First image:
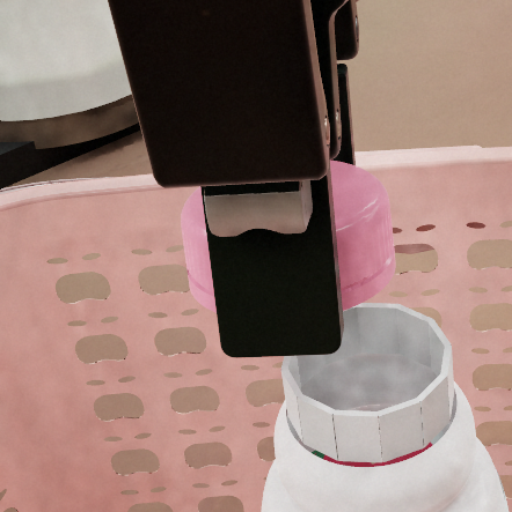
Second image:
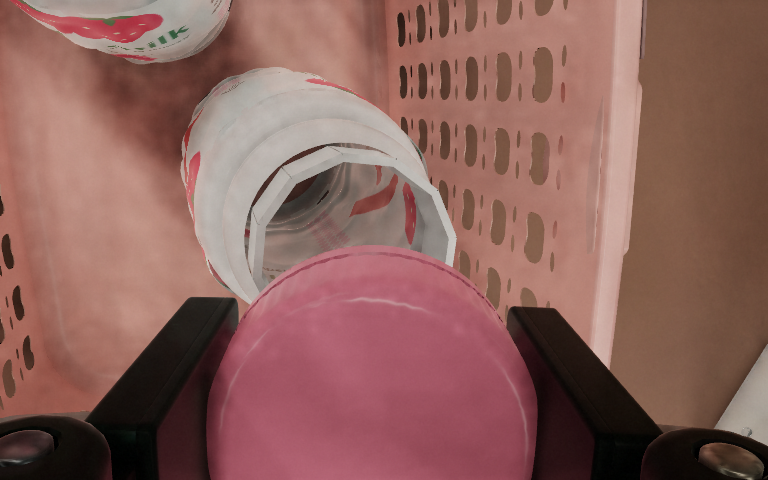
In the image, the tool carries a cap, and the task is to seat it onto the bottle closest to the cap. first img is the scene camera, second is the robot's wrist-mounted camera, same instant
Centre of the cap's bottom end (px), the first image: (292, 272)
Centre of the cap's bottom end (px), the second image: (371, 385)

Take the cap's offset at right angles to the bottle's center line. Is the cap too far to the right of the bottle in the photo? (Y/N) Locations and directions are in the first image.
N

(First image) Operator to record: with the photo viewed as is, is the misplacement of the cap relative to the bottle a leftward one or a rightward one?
Leftward
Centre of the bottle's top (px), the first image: (366, 356)
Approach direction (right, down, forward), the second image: [-0.24, -0.22, 0.95]
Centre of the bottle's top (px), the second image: (358, 257)
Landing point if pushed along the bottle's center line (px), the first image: (303, 351)
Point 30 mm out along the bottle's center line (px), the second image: (408, 319)
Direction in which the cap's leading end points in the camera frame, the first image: [0.06, 0.87, 0.48]
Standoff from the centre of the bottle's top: 20.7 mm
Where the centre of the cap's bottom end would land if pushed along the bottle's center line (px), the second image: (344, 332)

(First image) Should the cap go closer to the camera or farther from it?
Closer

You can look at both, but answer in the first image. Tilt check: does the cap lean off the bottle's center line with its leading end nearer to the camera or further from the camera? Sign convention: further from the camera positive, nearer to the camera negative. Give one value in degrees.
-12

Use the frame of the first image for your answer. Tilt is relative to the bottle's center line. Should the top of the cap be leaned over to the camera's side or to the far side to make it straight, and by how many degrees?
To the camera's side, 12 degrees.
